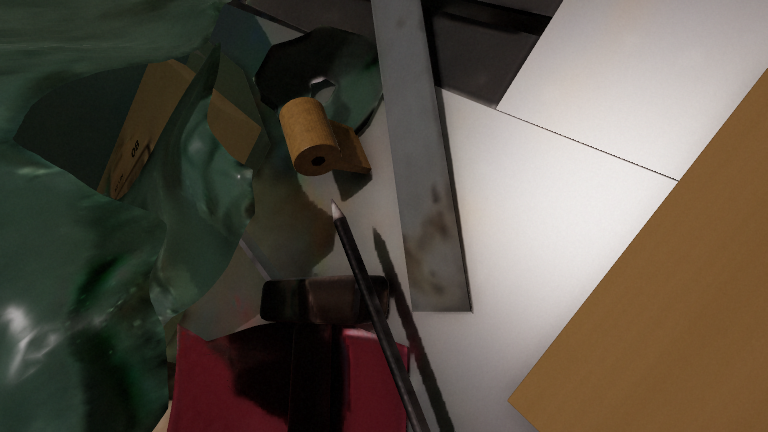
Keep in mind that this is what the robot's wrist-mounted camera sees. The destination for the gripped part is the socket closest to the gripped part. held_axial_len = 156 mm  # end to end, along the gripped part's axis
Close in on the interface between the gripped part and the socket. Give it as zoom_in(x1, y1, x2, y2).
zoom_in(270, 120, 390, 240)
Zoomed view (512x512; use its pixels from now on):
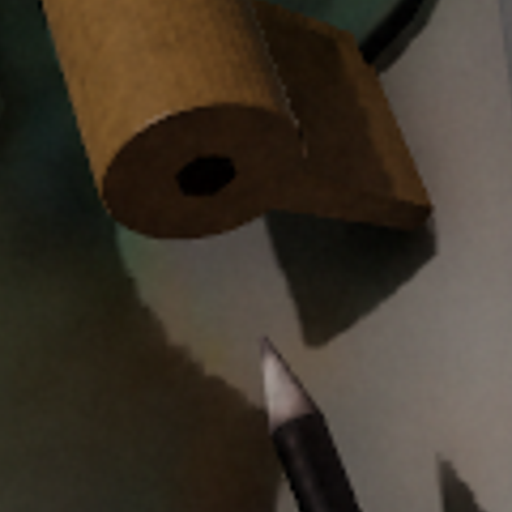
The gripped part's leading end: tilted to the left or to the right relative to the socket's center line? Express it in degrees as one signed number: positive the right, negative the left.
-2
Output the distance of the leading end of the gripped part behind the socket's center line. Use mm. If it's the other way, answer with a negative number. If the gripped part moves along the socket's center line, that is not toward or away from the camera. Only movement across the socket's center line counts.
-2
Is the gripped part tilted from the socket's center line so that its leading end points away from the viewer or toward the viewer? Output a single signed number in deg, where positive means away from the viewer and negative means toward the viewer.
-7
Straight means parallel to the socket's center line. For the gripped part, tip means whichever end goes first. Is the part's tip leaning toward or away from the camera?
It's leaning toward the camera.
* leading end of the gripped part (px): (262, 336)
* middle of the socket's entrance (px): (205, 175)
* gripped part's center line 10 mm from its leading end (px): (290, 409)
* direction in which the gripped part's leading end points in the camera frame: [-0.38, -0.87, 0.31]
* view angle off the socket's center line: 52 deg
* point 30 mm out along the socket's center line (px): (270, 367)
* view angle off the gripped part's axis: 66 deg
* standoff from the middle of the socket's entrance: 26 mm
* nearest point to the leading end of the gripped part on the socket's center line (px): (262, 343)
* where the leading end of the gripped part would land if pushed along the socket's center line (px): (204, 168)
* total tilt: 7 deg
